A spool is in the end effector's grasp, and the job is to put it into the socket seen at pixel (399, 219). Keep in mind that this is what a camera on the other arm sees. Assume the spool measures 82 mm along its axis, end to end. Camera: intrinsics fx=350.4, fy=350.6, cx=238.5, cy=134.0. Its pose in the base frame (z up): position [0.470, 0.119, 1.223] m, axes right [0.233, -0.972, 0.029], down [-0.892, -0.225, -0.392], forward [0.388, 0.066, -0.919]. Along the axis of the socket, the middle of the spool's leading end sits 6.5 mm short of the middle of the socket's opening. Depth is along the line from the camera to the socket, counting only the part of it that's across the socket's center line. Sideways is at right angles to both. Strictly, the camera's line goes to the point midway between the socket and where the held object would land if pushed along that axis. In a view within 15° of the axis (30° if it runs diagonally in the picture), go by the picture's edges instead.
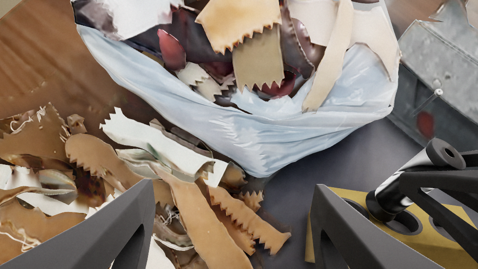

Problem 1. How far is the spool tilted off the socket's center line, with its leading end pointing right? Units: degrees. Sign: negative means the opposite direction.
-22

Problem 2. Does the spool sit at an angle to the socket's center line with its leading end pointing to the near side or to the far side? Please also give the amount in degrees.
far side, 9°

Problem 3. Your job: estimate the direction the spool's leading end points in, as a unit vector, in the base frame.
[-0.36, 0.24, -0.90]

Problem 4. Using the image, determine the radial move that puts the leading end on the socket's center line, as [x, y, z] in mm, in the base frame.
[-0.6, -19.4, 1.8]

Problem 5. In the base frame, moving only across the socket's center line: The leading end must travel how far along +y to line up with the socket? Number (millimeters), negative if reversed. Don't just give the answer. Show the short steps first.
Move right ≈ 18.5 mm, along [-0.28, -0.92, 0.29]
Move to the far side ≈ 6.3 mm, along [0.73, -0.40, -0.55]
y: 18.5 × -0.92 + 6.3 × -0.4 = -19.5 mm
=> -19.5

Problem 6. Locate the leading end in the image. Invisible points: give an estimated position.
(378, 207)

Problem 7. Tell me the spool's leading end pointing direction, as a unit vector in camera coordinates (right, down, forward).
[-0.34, 0.62, 0.71]

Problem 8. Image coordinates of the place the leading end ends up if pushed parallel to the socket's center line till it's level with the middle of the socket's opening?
(376, 213)
